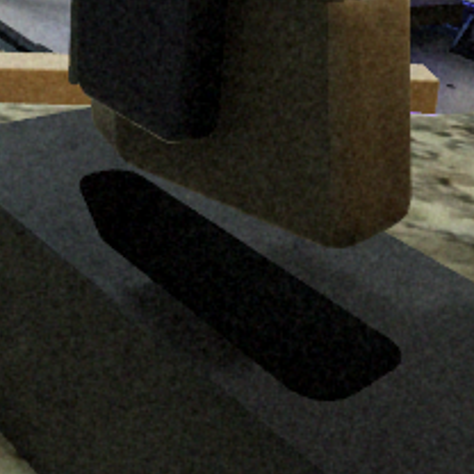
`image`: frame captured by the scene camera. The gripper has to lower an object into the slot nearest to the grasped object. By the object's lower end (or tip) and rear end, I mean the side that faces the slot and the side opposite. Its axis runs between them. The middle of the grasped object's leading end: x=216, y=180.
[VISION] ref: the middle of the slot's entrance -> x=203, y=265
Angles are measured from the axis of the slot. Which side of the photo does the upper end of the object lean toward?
The left.

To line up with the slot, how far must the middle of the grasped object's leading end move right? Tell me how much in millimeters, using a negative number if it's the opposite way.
-1

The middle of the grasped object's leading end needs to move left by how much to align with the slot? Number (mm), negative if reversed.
+1

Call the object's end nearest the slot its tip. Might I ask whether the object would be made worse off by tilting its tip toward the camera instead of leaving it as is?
Yes

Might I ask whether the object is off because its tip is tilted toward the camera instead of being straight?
Yes
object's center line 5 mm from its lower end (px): x=215, y=139
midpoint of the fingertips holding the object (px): x=207, y=94
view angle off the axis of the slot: 62.0 degrees
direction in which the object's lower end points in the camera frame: [0.03, 0.99, 0.12]
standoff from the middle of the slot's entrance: 11 mm
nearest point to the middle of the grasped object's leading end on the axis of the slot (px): x=211, y=181
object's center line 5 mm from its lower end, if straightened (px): x=220, y=140
